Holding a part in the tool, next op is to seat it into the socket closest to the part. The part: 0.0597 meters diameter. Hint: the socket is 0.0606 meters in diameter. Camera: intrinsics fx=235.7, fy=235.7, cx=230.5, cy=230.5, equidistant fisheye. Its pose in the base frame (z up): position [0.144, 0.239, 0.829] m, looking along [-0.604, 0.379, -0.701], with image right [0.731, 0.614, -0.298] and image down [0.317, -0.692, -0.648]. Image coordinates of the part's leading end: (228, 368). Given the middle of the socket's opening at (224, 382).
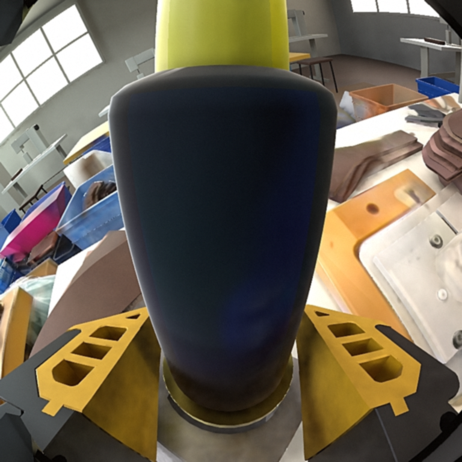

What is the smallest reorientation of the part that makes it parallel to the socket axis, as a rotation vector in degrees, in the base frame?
[-20, -5, 4]
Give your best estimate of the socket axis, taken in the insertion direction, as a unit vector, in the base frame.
[0.00, -0.64, -0.77]
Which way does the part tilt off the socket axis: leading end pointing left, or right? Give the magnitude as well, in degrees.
right, 5°
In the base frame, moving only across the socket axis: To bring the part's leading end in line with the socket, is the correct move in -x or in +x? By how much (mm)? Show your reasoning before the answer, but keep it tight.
Move right ≈ -0.1 mm, along [0.85, 0.41, -0.34]
Move away from the camera ≈ 0.0 mm, along [-0.53, 0.65, -0.54]
x: -0.1 × 0.85 + 0.0 × -0.53 = -0.1 mm
Answer: -x, 0.1 mm
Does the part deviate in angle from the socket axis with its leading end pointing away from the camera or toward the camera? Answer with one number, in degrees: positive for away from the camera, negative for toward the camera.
20
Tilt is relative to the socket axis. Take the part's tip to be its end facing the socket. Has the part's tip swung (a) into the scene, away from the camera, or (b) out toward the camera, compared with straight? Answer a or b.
a
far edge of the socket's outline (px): (234, 344)
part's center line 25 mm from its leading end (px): (227, 347)
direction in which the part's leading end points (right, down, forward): [0.00, 0.81, 0.59]
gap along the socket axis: 12.4 mm
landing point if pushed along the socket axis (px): (224, 382)
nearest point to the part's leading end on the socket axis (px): (227, 368)
